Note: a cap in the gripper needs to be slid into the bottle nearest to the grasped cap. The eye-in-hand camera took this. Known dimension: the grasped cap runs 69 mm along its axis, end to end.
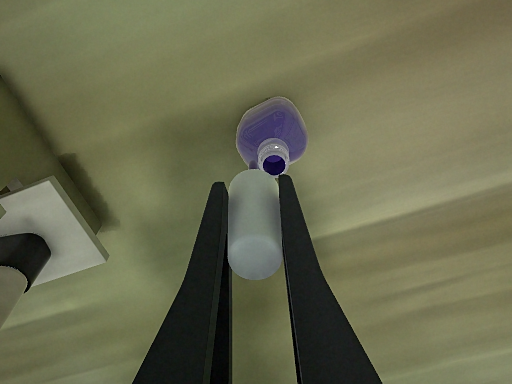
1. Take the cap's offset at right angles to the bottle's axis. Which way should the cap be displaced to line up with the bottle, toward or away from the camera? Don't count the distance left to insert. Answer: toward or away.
away
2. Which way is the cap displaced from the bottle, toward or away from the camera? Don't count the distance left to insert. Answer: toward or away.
toward
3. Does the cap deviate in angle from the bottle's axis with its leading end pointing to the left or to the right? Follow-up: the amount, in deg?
1° left
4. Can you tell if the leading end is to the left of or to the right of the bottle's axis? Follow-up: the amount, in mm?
8 mm left
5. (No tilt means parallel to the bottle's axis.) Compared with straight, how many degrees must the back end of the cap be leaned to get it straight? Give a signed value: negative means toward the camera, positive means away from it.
+5°
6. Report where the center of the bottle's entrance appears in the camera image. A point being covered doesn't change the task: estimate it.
(274, 165)
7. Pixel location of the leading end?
(253, 163)
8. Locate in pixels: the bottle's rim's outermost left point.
(263, 165)
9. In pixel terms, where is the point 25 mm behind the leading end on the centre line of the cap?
(253, 189)
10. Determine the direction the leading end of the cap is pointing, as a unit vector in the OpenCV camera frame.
[-0.01, -0.41, 0.91]
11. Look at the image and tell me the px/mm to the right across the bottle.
2.5
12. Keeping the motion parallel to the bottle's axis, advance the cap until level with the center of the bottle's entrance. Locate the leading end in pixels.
(253, 160)
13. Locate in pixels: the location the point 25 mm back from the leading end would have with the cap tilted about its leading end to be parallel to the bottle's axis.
(252, 194)
